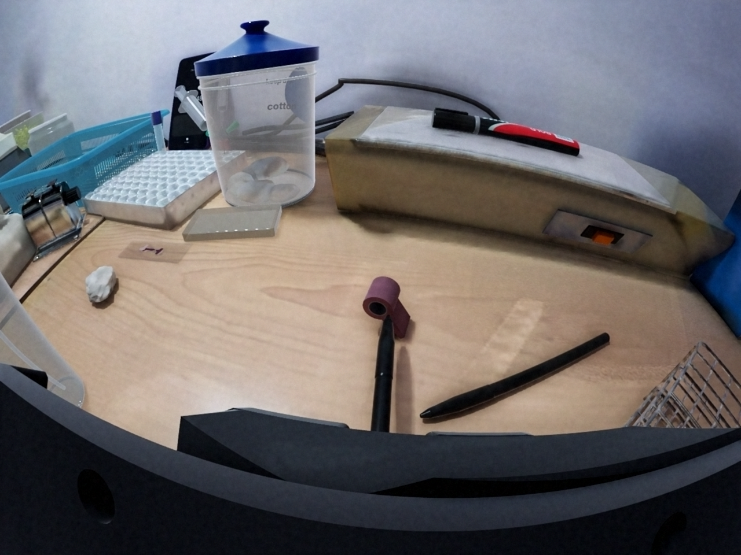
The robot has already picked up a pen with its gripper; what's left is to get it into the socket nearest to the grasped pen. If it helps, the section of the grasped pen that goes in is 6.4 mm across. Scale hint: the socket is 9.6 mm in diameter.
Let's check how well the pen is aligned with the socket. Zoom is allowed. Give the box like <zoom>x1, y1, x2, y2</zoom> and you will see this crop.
<zoom>340, 270, 440, 370</zoom>
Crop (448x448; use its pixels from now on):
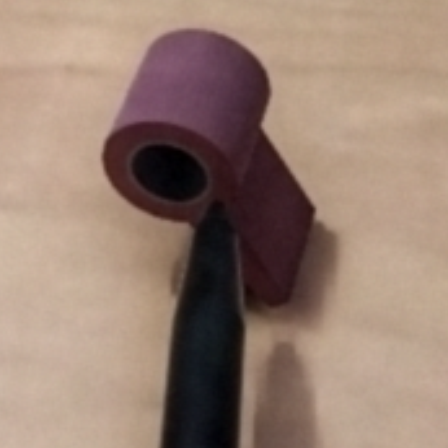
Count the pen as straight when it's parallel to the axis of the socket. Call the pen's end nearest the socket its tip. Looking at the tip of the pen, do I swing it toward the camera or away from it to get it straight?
Toward
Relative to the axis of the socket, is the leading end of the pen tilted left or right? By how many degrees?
Left, 11.1°
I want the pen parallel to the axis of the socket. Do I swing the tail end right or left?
Left
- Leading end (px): [216, 204]
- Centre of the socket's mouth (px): [168, 173]
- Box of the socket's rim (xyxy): [130, 144, 207, 201]
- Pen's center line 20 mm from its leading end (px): [209, 330]
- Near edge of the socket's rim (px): [178, 147]
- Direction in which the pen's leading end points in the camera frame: [0.08, -0.60, 0.79]
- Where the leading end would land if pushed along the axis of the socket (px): [221, 192]
